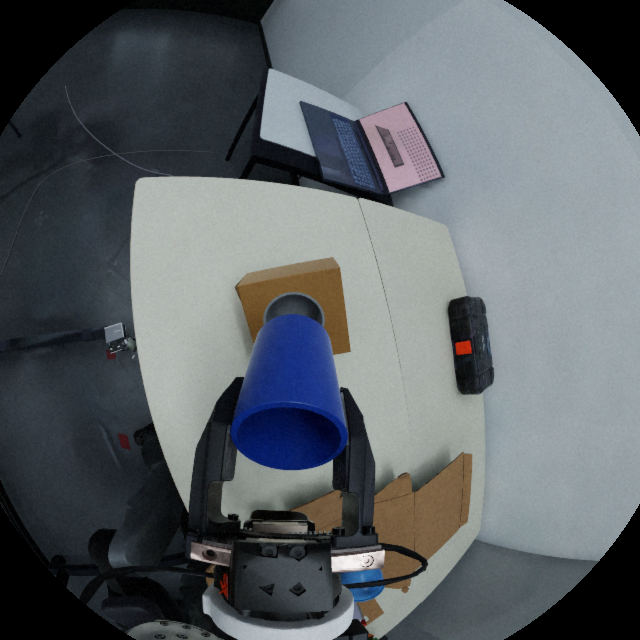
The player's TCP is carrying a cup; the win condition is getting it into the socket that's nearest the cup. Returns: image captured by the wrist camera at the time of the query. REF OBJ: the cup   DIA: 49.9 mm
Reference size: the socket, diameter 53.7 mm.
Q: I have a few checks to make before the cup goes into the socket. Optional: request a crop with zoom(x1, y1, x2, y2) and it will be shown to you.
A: zoom(150, 200, 440, 490)
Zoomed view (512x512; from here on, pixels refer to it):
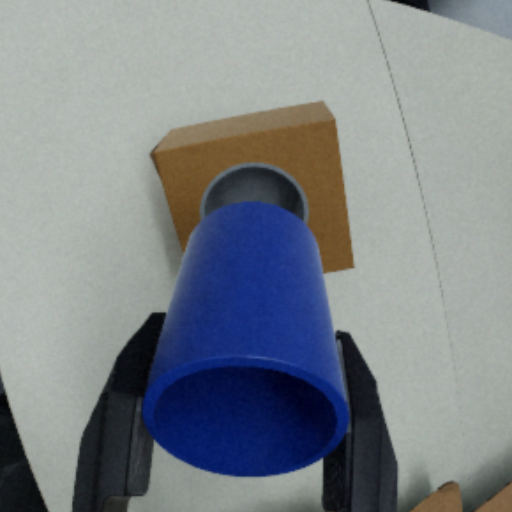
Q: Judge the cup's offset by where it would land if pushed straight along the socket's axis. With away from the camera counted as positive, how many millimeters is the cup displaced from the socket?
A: -15.1 mm
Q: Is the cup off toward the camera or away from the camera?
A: toward the camera
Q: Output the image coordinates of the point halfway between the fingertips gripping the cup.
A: (249, 325)
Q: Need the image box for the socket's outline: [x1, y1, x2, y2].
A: [204, 166, 304, 257]
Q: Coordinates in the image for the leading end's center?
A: (252, 262)
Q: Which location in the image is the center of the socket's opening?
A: (254, 214)
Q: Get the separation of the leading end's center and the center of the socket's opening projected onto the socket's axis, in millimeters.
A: 75.1 mm
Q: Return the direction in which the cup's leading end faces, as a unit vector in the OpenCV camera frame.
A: [-0.06, -0.45, 0.89]
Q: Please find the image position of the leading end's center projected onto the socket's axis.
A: (252, 295)
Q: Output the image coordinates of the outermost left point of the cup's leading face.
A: (185, 259)
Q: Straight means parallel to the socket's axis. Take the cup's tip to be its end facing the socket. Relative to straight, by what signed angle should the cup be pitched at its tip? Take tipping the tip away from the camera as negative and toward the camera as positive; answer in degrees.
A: -2°
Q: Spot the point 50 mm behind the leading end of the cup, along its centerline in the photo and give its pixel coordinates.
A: (247, 359)
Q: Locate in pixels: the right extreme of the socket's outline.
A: (304, 216)
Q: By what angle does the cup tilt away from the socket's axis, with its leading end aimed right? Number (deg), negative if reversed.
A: 1
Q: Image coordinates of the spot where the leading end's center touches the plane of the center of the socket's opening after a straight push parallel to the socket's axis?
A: (254, 188)
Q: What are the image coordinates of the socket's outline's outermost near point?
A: (256, 166)
